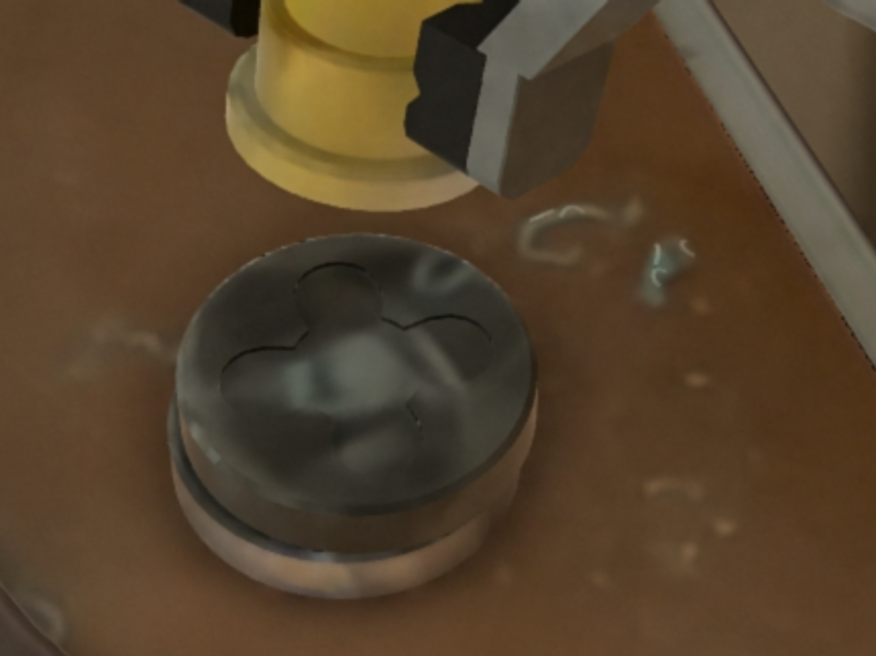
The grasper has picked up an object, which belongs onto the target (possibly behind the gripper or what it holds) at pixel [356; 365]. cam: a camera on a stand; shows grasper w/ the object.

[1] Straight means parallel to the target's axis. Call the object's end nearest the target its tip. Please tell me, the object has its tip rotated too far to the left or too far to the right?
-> Too far to the left.
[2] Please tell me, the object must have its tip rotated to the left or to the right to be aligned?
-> To the right.
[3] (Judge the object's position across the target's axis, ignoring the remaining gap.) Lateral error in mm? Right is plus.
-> 2.2 mm
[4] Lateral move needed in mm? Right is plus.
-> -2.2 mm
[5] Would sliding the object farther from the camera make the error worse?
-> No
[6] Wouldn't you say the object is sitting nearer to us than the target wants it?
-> Yes
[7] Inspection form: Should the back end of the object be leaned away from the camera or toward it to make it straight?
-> The back end should be leaned 11° toward the camera.
